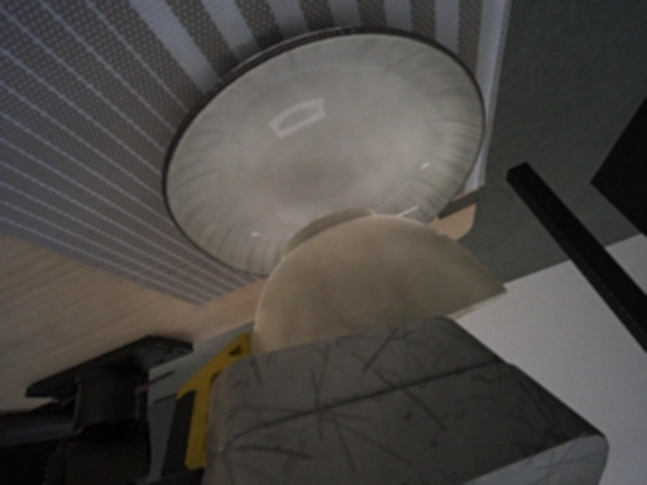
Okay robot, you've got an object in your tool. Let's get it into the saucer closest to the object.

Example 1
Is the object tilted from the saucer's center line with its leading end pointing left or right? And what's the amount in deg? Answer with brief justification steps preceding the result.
Leading end at (329, 237)
50 mm back along its center line: (369, 320)
If it were straight, that would be at (357, 321)
The difference has a component of 12.5 px right
At about 2.06 px/mm, that's 12.5 / 2.06 = 6.1 mm
Its tail end leans asin(6.1 / 50) = 7° that way, so its leading end points left
Final answer: Left, 7°
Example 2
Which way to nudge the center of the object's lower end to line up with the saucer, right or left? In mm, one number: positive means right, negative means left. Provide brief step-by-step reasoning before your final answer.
Leading end at (329, 237), saucer at (333, 199)
Gap along the axis ≈ 23.3 mm
Pushed straight in, it lands at (319, 206)
Its miss has a component of 15.9 px left
Scale that way ≈ 1.67 px/mm
Offset = 15.9 / 1.67 = 9.5 mm
Final answer: 9.5
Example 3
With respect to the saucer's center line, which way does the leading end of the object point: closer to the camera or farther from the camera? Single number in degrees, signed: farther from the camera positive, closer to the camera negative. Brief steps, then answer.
Leading end at (329, 237)
50 mm back along its center line: (369, 320)
If it were straight, that would be at (357, 321)
The difference has a component of 4.3 px farther from the camera
At about 0.59 px/mm, that's 4.3 / 0.59 = 7.3 mm
Its tail end leans asin(7.3 / 50) = 8° that way, so its leading end points closer to the camera
Final answer: -8
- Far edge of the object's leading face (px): (335, 254)
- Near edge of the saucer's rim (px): (287, 49)
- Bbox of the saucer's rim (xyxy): [170, 36, 479, 273]
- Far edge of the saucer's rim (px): (353, 262)
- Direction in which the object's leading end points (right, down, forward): [-0.39, -0.83, 0.40]
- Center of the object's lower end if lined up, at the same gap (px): (345, 230)
